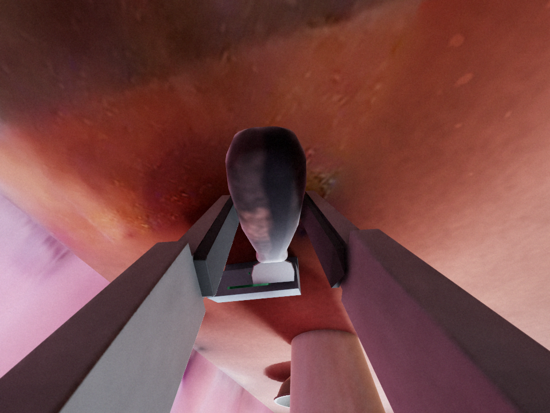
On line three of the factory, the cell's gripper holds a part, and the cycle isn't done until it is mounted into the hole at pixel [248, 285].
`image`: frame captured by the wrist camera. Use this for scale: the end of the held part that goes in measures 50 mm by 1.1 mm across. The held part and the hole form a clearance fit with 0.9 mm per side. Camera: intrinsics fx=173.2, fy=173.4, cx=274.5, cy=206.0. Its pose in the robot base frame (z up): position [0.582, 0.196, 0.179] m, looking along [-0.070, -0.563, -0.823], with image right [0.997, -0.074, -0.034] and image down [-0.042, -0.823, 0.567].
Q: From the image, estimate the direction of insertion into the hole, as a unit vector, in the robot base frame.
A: [0.13, -0.95, -0.27]

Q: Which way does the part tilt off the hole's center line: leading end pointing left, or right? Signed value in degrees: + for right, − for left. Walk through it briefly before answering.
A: Leading end at [273, 282]
50 mm back along its center line: [272, 270]
If it were straight, that would be at [262, 267]
The difference has a component of 10.1 px right
At about 0.99 px/mm, that's 10.1 / 0.99 = 10.2 mm
Its tail end leans asin(10.2 / 50) = 12° that way, so its leading end points left
Final answer: -12

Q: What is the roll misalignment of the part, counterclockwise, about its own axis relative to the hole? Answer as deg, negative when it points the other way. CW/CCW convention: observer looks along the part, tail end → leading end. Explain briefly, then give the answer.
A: Across its leading end, its midline runs from [252, 284] to [294, 280]
Matched to the hole, that would run from [252, 283] to [294, 281]
So it's rolled about 2° counterclockwise
Final answer: +2

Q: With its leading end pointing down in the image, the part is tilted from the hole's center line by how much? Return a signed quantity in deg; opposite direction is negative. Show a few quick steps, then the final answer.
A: Leading end at [273, 282]
50 mm back along its center line: [272, 270]
If it were straight, that would be at [262, 267]
The difference has a component of 3.4 px down in the image
At about 1.02 px/mm, that's 3.4 / 1.02 = 3.3 mm
Its tail end leans asin(3.3 / 50) = 4° that way, so its leading end points up in the image
Final answer: -4

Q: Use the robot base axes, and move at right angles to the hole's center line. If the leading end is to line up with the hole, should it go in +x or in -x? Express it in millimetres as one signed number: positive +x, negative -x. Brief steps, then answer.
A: Move right ≈ -34.0 mm, along [0.99, 0.13, 0.02]
Move down in the image ≈ 0.3 mm, along [0.01, -0.27, 0.96]
x: -34.0 × 0.99 + 0.3 × 0.01 = -33.7 mm
Final answer: -33.7

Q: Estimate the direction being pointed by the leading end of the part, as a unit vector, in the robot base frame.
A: [-0.07, -0.94, -0.34]
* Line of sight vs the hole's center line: 25°
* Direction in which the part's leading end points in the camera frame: [0.01, 0.59, 0.81]
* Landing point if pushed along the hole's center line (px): [274, 283]
